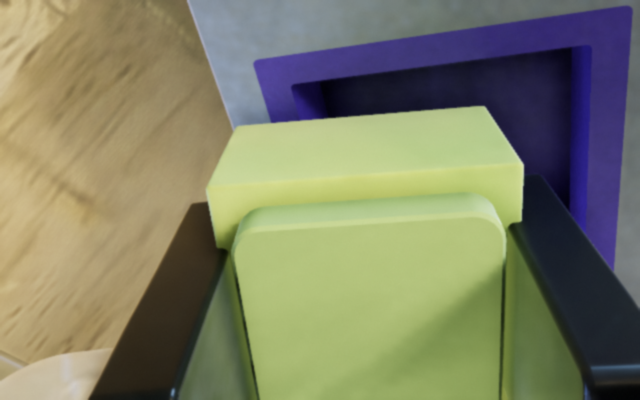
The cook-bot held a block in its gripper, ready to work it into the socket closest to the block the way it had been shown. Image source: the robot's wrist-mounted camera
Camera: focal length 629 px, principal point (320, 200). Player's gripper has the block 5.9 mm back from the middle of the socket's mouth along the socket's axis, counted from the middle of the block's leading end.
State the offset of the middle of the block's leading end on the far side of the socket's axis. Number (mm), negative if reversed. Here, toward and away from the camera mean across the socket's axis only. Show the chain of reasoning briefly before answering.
Leading end at (366, 226), socket at (447, 184)
Gap along the axis ≈ 5.9 mm
Pushed straight in, it lands at (370, 199)
Its miss has a component of 20.7 px further from the camera
Scale that way ≈ 5.61 px/mm
Offset = 20.7 / 5.61 = 3.7 mm
Answer: 3.7
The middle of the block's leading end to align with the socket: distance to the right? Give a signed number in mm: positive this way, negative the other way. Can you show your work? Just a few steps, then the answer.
Leading end at (366, 226), socket at (447, 184)
Gap along the axis ≈ 5.9 mm
Pushed straight in, it lands at (370, 199)
Its miss has a component of 75.1 px to the left
Scale that way ≈ 7.15 px/mm
Offset = 75.1 / 7.15 = 10.5 mm
Answer: 10.5
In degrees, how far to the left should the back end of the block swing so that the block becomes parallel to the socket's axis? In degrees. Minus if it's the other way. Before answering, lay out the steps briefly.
Leading end at (366, 226)
20 mm back along its center line: (371, 312)
If it were straight, that would be at (349, 341)
The difference has a component of 21.1 px to the right
At about 9.08 px/mm, that's 21.1 / 9.08 = 2.3 mm
Its back end leans asin(2.3 / 20) = 7° that way, so its leading end points to the left
Answer: 7
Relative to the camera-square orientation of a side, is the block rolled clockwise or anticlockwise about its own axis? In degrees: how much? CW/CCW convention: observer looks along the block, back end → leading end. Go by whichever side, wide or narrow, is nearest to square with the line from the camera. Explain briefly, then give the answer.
Across its leading end, its midline runs from (252, 234) to (484, 218)
Square to the camera, that would run from (252, 232) to (484, 219)
So it's rolled about 1° anticlockwise
Answer: 1 degree anticlockwise
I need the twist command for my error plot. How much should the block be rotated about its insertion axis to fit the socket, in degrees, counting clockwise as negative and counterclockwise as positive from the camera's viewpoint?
6°
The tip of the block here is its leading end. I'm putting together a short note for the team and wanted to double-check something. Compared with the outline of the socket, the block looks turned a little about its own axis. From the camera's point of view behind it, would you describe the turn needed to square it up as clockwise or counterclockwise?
Counterclockwise
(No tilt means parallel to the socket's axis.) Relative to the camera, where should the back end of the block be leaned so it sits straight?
Away from the camera
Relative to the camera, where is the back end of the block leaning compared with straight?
Toward the camera
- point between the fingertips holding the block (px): (368, 251)
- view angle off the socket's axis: 37 degrees
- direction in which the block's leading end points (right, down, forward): [0.04, -0.43, 0.90]
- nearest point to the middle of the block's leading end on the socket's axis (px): (447, 211)
